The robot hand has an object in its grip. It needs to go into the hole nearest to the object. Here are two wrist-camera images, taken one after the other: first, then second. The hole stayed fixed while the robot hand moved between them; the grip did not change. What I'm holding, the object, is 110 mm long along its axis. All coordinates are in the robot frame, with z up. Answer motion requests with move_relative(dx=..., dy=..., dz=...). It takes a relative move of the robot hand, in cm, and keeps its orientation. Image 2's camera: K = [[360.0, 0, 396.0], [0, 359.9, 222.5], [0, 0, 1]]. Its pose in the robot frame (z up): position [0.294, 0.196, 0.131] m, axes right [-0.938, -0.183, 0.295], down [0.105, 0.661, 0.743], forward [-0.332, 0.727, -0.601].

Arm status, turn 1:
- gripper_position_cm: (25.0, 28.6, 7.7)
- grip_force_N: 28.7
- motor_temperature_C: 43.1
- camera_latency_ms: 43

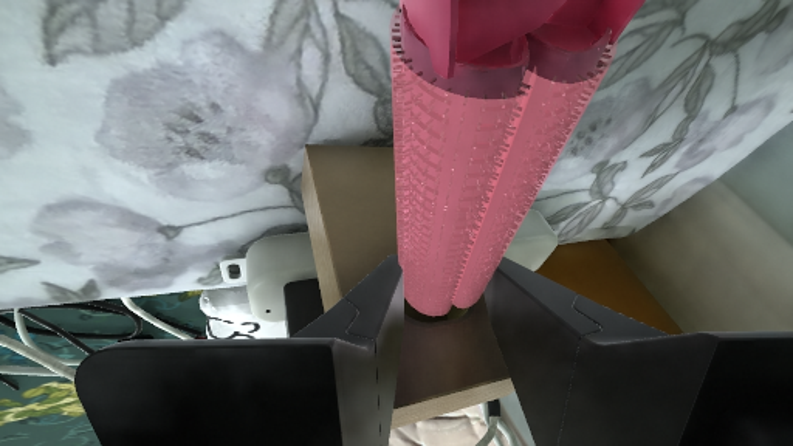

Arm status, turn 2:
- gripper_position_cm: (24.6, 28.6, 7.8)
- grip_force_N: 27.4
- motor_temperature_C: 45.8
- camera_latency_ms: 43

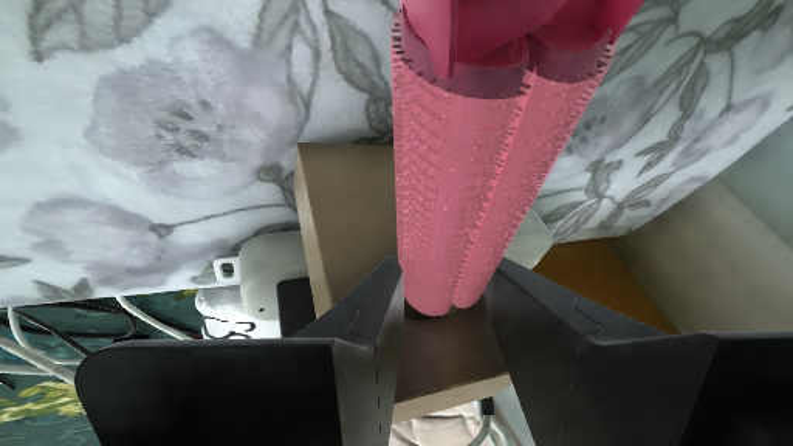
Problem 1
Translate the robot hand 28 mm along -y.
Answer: move_relative(dx=0.0, dy=-2.8, dz=0.0)
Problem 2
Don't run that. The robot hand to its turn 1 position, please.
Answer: move_relative(dx=0.4, dy=0.0, dz=-0.1)
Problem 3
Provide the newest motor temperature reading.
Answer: 45.8 C
